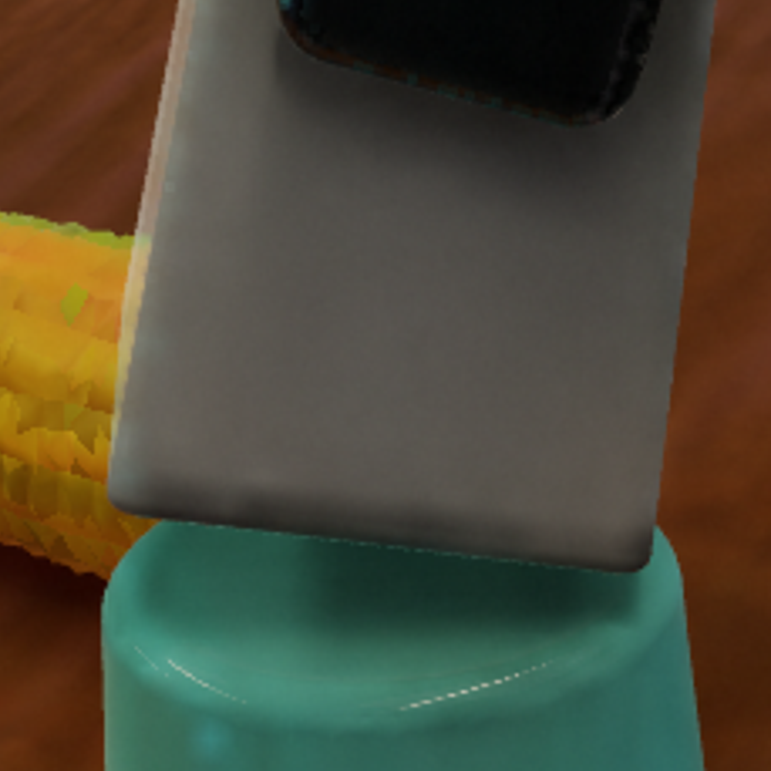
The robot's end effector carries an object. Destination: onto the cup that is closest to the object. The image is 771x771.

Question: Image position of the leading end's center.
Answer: (373, 440)
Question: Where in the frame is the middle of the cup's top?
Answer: (388, 564)
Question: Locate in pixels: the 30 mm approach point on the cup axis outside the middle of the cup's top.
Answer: (358, 139)
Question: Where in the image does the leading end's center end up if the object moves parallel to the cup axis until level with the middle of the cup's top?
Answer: (379, 528)
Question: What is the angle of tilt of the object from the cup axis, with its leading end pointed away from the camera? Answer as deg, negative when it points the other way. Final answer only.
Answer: -1
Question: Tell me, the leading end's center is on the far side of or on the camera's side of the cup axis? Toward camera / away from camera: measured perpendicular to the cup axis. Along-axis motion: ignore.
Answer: far side
